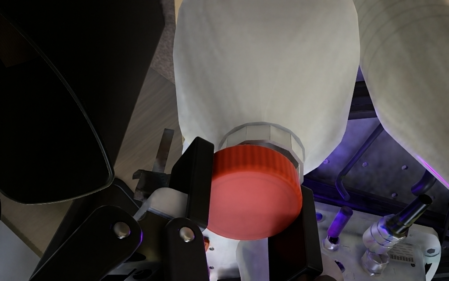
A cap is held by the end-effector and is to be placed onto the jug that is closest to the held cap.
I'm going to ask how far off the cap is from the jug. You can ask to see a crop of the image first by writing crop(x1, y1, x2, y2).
crop(150, 70, 360, 280)
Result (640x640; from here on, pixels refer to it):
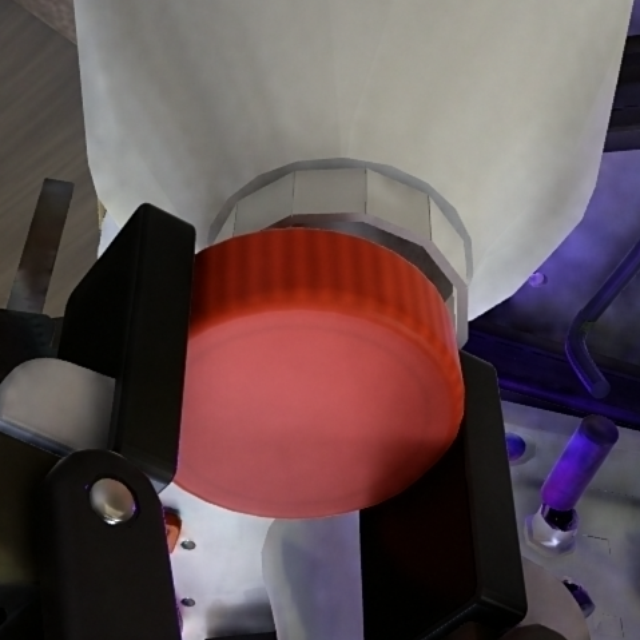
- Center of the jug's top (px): (336, 318)
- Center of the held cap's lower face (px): (293, 342)
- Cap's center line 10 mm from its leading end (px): (295, 402)
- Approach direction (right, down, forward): [0.09, -0.60, 0.79]
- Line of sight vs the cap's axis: 45°
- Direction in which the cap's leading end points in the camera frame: [0.01, -0.64, 0.77]
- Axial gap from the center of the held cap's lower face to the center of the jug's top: 4.7 mm
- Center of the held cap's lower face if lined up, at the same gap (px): (335, 342)
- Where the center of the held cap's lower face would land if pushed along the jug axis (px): (294, 317)
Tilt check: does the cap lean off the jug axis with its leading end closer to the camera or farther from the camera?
Closer
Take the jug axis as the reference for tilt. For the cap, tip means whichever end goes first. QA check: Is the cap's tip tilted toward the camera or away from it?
The tip is tilted 2° toward the camera.
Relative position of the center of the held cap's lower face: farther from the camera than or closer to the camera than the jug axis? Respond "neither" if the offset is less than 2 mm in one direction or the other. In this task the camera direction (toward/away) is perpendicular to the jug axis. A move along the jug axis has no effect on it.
neither
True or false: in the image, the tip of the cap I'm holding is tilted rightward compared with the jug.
False
